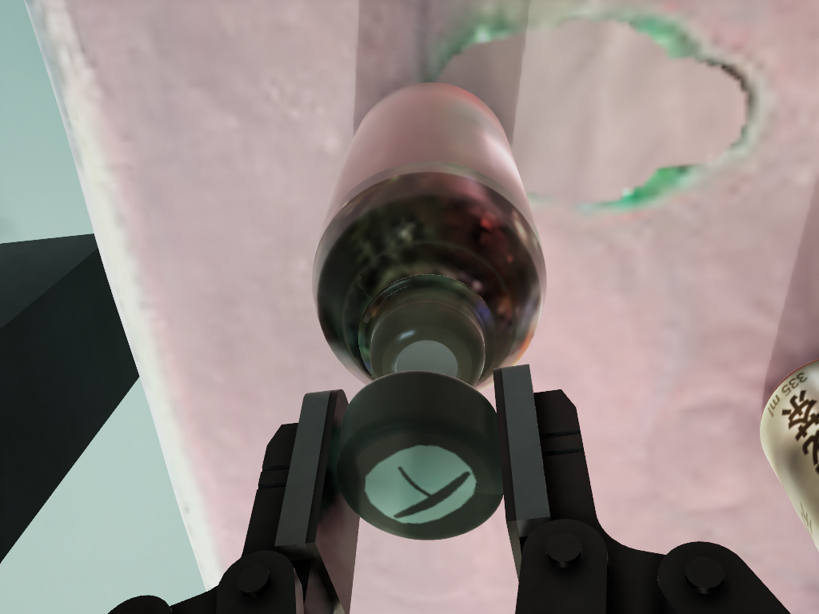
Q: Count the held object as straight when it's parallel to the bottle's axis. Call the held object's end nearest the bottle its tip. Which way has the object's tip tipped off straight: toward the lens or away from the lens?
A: Toward the lens, by 10°.
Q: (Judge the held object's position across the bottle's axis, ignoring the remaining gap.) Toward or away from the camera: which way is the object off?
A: Toward the camera
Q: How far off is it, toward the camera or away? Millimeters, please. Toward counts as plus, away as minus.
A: +3.6 mm
